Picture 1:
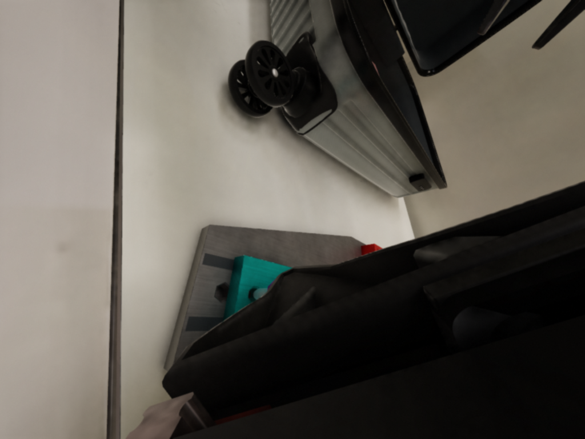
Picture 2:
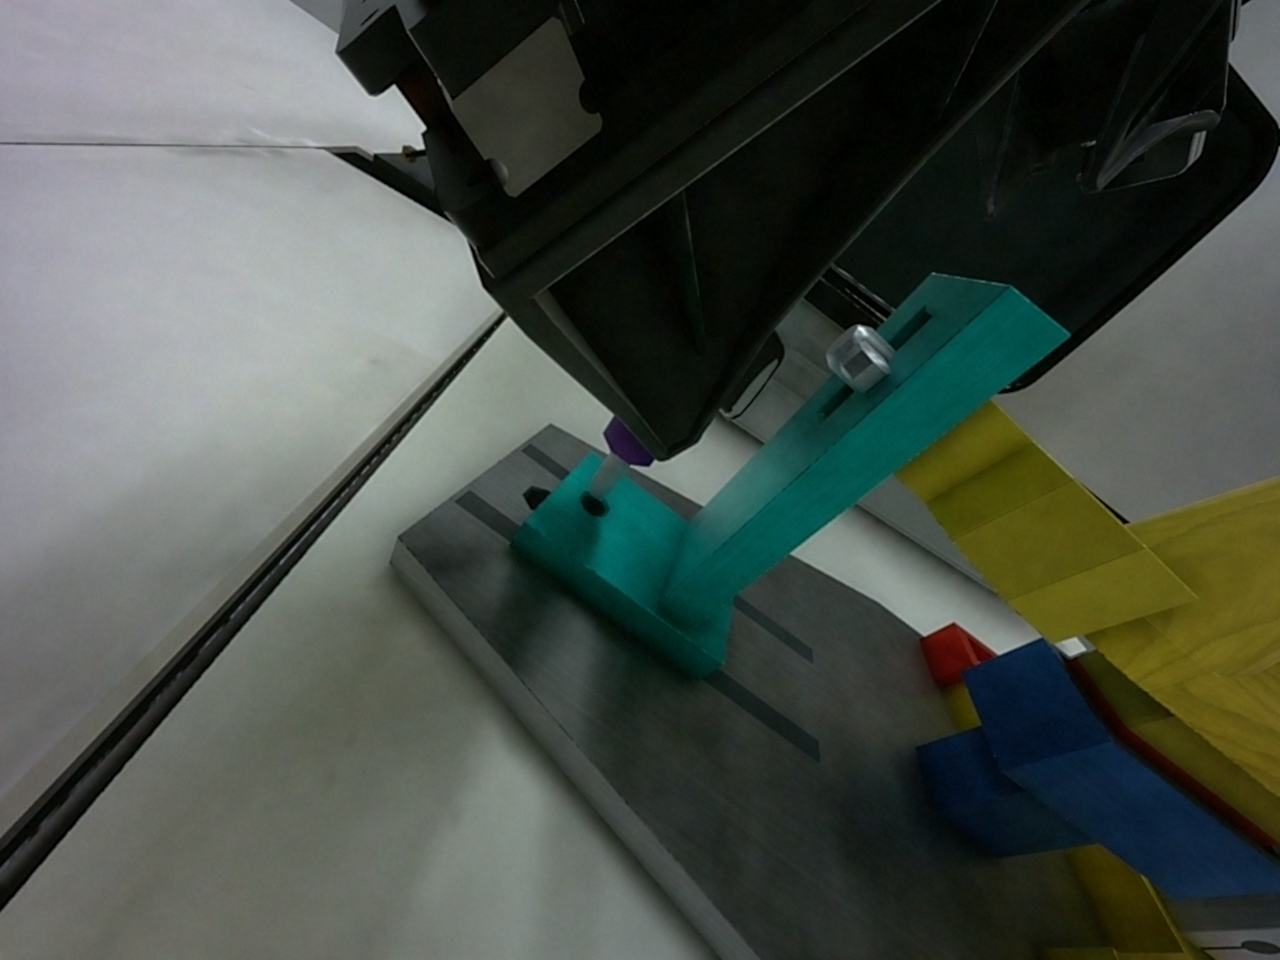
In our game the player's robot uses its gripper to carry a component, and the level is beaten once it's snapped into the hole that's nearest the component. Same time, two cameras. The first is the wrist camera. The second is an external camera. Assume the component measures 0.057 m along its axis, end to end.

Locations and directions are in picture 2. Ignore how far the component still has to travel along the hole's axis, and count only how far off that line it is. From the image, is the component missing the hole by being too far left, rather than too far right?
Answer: Yes
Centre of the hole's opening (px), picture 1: (254, 294)
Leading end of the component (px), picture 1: (256, 294)
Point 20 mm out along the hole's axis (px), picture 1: (272, 294)
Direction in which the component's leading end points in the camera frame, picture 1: [-0.70, 0.24, 0.67]
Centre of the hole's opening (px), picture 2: (594, 503)
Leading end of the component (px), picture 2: (595, 493)
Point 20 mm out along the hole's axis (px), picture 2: (622, 465)
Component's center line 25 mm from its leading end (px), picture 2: (631, 443)
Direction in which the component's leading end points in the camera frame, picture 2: [-0.51, 0.66, 0.56]
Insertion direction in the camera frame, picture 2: [-0.52, 0.65, 0.55]
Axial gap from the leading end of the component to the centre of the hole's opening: 0.0039 m
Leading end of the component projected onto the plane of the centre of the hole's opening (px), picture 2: (590, 500)
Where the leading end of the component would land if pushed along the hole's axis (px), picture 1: (252, 294)
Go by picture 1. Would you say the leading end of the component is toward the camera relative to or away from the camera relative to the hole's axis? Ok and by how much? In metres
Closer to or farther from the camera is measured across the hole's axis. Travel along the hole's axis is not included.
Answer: Toward, 0.0018 m
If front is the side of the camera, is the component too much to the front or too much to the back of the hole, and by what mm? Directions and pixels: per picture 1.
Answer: Too much to the front, 1.8 mm.
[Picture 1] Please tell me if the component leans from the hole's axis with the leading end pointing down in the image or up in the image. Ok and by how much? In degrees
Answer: 0 deg
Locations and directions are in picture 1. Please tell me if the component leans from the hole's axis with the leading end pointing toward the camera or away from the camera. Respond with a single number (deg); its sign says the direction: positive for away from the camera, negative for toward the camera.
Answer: 0
